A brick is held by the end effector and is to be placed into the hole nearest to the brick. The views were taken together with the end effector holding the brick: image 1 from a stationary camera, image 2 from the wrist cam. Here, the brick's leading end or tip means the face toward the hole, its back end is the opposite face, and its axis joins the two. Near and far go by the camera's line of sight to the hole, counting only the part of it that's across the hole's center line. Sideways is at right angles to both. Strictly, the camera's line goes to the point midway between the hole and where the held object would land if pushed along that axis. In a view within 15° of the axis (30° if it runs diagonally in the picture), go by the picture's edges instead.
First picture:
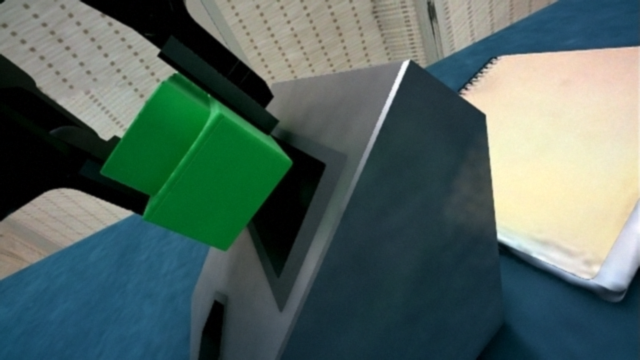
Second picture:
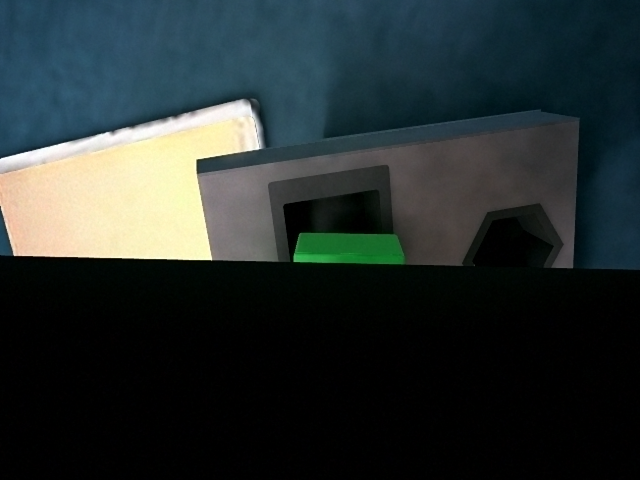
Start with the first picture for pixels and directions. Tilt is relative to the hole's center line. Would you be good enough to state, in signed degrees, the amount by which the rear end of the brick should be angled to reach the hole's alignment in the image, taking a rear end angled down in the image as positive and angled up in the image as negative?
+13°

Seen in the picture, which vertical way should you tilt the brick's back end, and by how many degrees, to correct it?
Down, 13°

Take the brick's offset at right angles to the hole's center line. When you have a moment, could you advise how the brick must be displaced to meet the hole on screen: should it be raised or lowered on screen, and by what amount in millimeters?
Lowered, 3.4 mm

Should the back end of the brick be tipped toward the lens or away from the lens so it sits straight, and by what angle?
Away from the lens, 6°

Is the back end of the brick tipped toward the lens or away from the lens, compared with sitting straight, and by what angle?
Toward the lens, 6°

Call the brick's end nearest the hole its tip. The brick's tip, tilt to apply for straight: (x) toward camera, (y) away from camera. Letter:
x

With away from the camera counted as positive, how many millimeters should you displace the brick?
-9.6 mm

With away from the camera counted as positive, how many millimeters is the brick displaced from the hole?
9.6 mm
